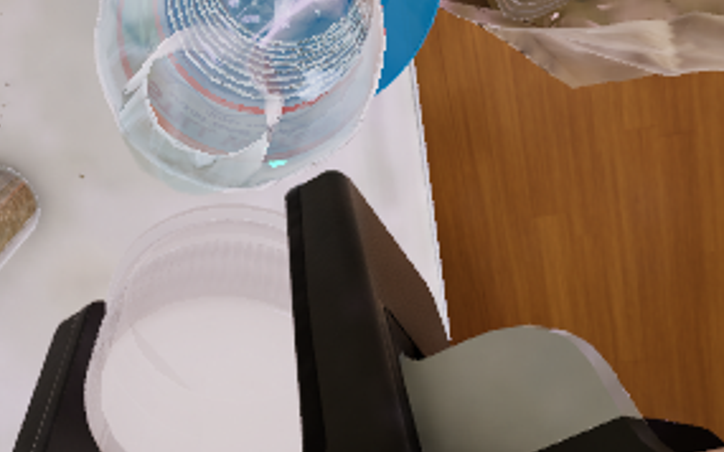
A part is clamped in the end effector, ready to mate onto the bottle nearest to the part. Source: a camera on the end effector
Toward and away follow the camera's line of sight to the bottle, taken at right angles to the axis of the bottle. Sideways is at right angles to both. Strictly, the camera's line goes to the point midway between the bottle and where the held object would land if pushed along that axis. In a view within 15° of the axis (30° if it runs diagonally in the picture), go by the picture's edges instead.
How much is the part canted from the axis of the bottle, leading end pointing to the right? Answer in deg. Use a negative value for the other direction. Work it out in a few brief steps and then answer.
Leading end at [233, 315]
10 mm back along its center line: [228, 380]
If it were straight, that would be at [218, 377]
The difference has a component of 10.3 px to the right
At about 10.19 px/mm, that's 10.3 / 10.19 = 1.0 mm
Its tail end leans asin(1.0 / 10) = 6° that way, so its leading end points to the left
=> -6

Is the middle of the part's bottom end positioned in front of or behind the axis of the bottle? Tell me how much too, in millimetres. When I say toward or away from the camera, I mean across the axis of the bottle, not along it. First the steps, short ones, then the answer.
Leading end at [233, 315], bottle at [194, 124]
Gap along the axis ≈ 35.6 mm
Pushed straight on, it lands at [268, 178]
Its miss has a component of 22.4 px away from the viewer
Scale that way ≈ 5.76 px/mm
Offset = 22.4 / 5.76 = 3.9 mm
=> 3.9 mm behind

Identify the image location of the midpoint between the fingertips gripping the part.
[243, 306]

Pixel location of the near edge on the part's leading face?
[280, 211]

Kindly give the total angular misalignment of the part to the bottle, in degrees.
6
